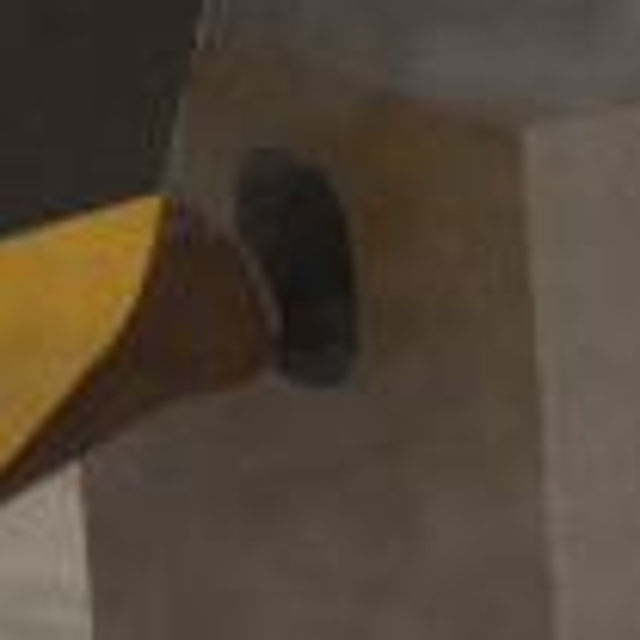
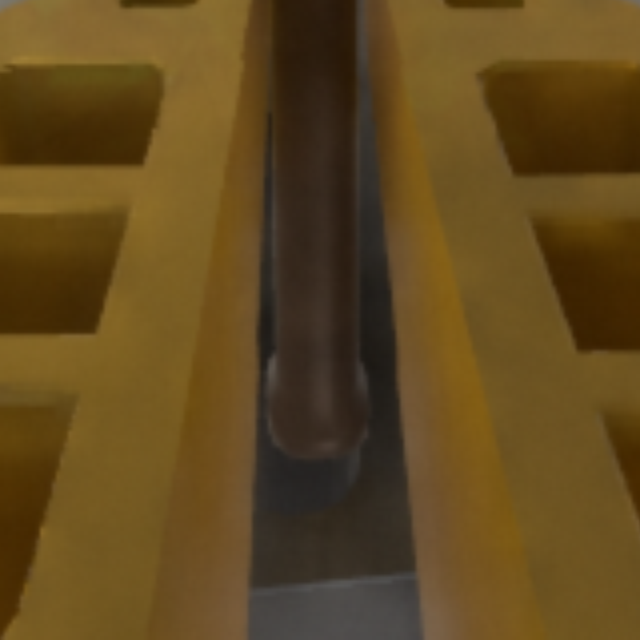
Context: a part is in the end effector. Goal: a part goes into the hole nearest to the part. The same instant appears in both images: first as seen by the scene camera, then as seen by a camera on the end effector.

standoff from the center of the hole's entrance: 1.9 mm
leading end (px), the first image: (234, 273)
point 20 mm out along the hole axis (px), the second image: (287, 306)
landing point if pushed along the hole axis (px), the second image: (317, 430)
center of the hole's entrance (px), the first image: (295, 269)
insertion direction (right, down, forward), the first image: [0.86, -0.18, 0.47]
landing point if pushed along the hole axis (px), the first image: (274, 265)
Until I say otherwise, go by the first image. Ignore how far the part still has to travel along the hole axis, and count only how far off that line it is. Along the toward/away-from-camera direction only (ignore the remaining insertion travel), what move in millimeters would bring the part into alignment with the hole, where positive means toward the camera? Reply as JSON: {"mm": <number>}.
{"mm": 1.8}
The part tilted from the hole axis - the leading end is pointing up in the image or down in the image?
up
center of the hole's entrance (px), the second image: (296, 434)
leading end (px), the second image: (317, 418)
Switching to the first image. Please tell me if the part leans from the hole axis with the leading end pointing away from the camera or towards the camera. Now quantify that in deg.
8° towards
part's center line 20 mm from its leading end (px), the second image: (315, 203)
